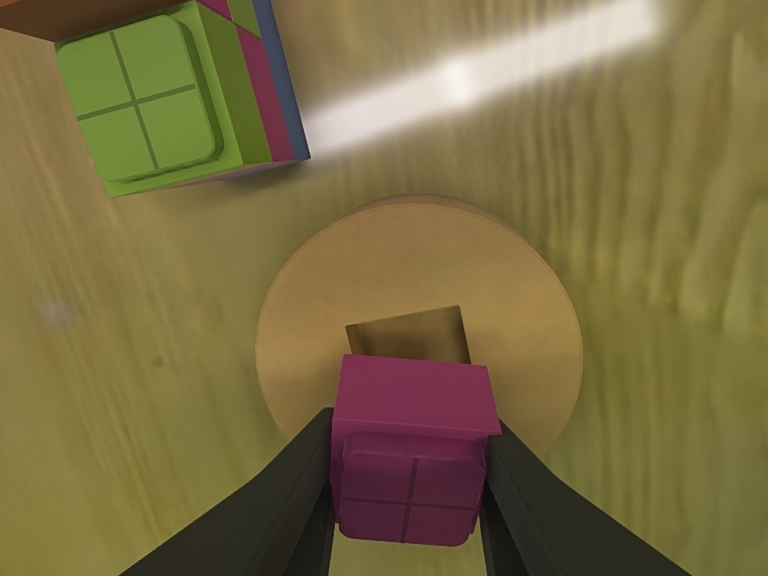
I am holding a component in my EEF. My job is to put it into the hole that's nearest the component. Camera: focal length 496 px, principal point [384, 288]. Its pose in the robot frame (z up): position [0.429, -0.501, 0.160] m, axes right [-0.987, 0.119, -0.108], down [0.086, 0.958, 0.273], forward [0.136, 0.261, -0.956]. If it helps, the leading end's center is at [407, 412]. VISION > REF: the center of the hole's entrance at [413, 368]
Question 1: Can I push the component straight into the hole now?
No. Swing the component's back end 5° left and 14° closer to the camera, pivoting on its leading end. Twist it 19° counterclockwise, as seen from its back end. Then slide it straight in.

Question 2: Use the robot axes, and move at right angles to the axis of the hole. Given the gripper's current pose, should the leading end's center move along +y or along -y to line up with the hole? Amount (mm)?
+y, 0.4 mm

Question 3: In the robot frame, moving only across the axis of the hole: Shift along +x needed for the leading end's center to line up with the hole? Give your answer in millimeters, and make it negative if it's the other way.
0.1

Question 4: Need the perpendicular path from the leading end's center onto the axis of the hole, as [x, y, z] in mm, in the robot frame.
[0.1, 0.4, 0.0]

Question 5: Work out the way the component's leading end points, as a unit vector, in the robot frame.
[0.04, -0.26, -0.96]

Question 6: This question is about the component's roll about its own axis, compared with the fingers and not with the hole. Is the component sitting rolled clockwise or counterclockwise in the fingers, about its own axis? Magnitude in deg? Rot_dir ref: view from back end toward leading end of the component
Clockwise, 6°
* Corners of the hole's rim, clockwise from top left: [344, 325], [459, 304], [480, 410], [371, 426]
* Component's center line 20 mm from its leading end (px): [408, 484]
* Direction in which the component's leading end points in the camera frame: [0.03, -0.51, 0.86]
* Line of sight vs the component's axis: 45°
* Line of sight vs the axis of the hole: 25°
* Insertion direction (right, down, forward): [0.11, -0.27, 0.96]
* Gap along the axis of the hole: 25.1 mm
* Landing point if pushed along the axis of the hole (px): [413, 367]
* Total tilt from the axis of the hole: 15°
